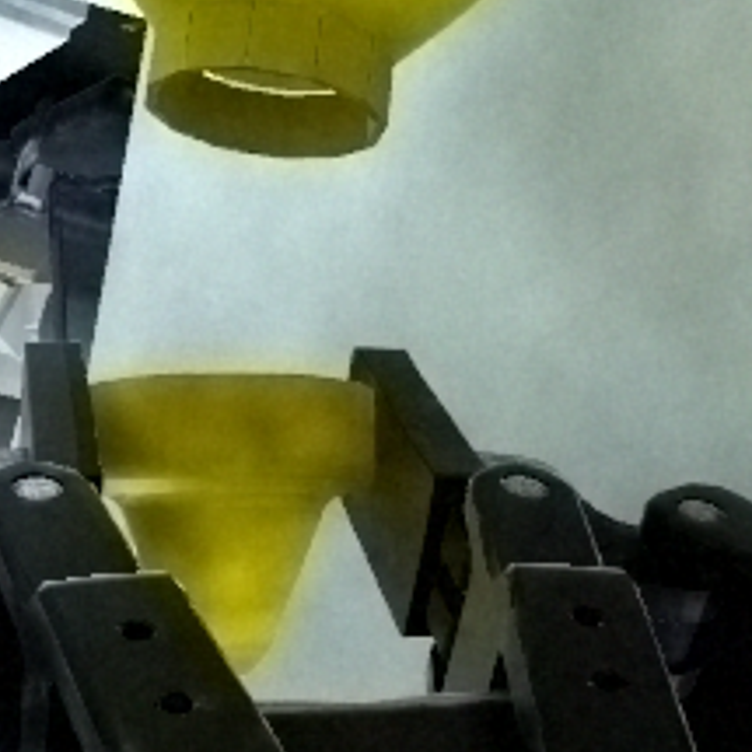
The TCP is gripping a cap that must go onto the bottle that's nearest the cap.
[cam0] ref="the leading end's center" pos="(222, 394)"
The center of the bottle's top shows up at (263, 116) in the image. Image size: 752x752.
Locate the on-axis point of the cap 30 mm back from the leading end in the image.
(221, 633)

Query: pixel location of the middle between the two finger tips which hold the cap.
(209, 410)

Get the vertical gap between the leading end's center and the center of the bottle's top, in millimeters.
37 mm

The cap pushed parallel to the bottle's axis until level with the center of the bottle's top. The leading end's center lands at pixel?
(261, 123)

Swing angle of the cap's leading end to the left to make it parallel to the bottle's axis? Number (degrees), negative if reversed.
-9

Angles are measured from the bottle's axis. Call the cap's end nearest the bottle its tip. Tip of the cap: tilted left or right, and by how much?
Left by 9°

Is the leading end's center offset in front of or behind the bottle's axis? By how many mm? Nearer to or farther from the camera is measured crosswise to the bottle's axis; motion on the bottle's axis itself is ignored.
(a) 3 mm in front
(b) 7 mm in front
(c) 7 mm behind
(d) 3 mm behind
d

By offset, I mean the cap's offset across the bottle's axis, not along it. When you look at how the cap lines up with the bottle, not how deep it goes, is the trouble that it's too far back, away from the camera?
Yes
